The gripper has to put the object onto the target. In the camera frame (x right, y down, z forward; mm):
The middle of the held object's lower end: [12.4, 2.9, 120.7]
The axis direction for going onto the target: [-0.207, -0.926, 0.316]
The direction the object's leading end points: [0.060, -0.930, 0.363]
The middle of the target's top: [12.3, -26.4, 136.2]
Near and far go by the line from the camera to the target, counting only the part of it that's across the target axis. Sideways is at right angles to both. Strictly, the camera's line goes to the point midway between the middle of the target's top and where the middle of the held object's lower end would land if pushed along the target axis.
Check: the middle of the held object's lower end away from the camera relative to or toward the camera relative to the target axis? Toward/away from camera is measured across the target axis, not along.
toward
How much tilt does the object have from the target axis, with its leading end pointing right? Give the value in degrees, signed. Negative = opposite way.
15
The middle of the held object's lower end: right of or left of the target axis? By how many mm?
left, 6 mm
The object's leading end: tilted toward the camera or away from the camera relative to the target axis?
away
